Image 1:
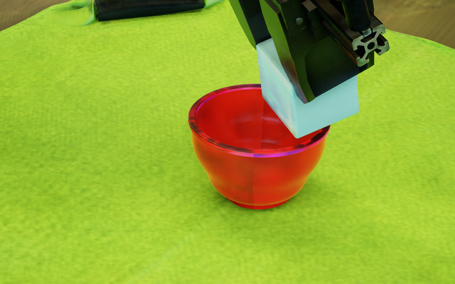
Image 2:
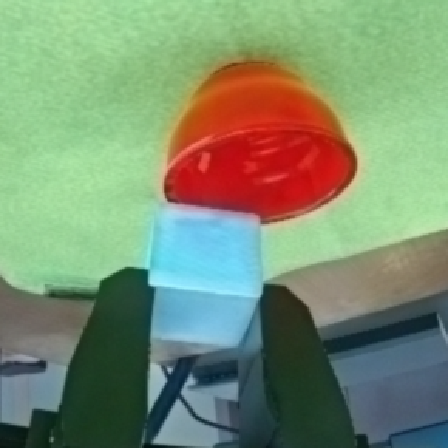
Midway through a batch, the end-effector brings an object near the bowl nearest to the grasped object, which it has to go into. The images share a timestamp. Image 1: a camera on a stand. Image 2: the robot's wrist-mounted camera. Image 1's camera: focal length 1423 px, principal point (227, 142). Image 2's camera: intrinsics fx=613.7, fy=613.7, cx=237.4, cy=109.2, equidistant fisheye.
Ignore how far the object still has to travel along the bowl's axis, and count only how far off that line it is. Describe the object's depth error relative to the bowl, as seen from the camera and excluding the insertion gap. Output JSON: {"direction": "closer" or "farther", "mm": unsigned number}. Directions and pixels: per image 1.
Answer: {"direction": "closer", "mm": 6.6}

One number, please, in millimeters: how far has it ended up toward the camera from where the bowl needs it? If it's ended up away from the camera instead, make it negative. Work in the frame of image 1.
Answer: +6.6 mm

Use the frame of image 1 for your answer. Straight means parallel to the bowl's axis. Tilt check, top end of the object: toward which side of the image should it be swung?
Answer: Right

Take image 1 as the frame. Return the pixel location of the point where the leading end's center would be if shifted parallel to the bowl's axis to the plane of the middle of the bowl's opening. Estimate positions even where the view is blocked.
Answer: (309, 128)

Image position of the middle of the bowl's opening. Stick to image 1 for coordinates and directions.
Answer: (259, 116)

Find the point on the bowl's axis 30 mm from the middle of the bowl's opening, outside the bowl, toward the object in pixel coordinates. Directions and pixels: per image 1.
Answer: (262, 34)

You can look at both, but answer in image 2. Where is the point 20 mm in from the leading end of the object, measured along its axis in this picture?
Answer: (198, 306)

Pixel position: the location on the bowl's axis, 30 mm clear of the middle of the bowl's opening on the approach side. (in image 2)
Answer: (280, 302)

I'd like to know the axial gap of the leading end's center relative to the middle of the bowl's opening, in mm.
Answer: 8.6 mm

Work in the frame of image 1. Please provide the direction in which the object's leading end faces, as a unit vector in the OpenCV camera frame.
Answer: [0.11, 0.72, 0.69]

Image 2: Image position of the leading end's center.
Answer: (200, 236)

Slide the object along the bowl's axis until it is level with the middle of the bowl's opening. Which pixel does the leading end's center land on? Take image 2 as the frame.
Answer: (197, 205)

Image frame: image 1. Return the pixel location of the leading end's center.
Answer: (310, 105)

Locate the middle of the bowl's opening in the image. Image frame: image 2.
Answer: (261, 184)

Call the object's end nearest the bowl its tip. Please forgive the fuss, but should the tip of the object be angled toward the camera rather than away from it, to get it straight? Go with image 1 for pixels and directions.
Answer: Yes

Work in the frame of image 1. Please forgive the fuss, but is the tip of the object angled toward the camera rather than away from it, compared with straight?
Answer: No
